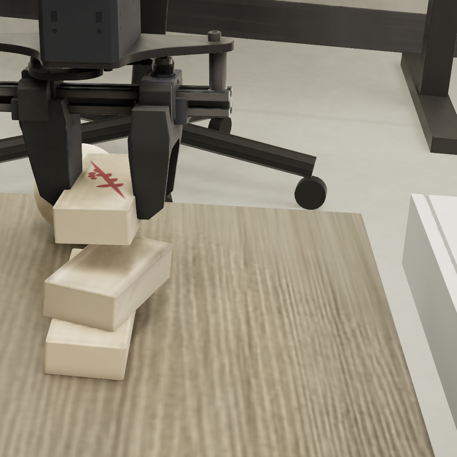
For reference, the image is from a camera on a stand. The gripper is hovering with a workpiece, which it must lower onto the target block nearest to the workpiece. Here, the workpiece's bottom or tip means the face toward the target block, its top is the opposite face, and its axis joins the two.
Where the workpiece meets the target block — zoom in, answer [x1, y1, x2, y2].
[0, 90, 270, 360]
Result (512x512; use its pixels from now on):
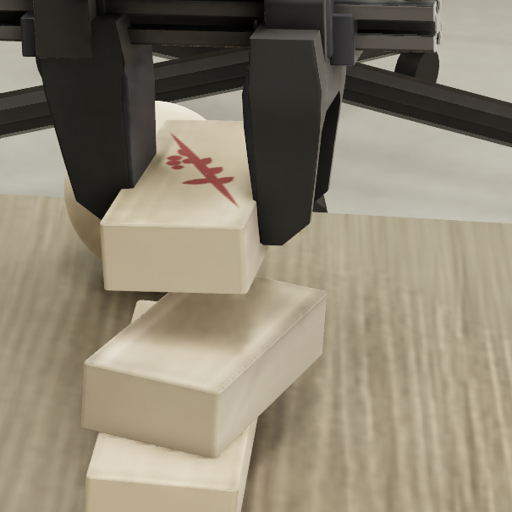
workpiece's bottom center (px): [205, 235]
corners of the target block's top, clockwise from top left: [80, 360], [200, 262], [330, 290], [220, 392]
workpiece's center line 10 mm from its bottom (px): [203, 190]
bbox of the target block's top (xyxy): [80, 262, 330, 392]
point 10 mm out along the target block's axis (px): [212, 278]
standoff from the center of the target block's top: 13.5 mm
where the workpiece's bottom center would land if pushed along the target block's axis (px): [201, 296]
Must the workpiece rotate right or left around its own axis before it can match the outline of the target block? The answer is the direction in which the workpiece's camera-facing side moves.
left
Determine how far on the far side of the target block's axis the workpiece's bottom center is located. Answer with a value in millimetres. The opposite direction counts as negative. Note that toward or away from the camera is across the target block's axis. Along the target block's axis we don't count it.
14.7
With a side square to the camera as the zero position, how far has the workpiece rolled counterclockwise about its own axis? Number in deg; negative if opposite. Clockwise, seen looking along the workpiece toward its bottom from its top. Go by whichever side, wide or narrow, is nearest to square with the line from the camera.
-13
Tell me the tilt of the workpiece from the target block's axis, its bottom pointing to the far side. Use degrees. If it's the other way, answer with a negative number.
0
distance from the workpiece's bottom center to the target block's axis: 14.8 mm
